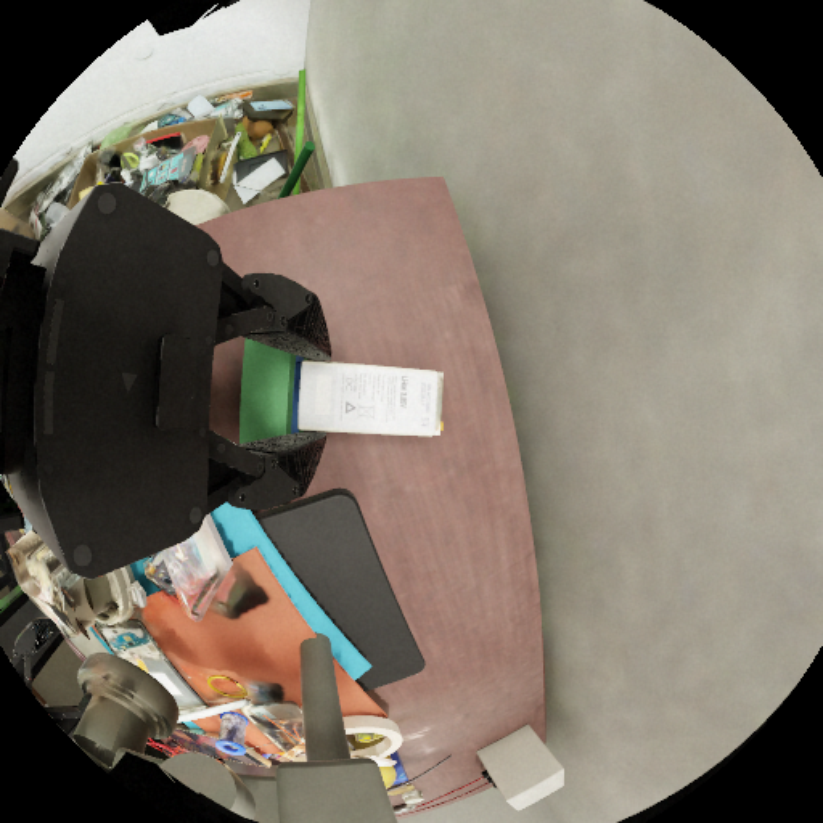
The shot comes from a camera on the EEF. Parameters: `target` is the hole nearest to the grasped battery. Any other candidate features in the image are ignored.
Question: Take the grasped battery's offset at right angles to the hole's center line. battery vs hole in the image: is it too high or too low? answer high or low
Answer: high
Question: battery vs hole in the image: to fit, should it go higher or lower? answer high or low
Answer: low
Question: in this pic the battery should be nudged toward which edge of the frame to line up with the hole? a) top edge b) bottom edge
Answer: b
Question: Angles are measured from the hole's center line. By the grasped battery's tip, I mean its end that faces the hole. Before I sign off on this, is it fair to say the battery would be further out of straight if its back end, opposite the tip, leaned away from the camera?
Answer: Yes
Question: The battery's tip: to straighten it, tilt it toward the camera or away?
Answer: Away, by 19°.
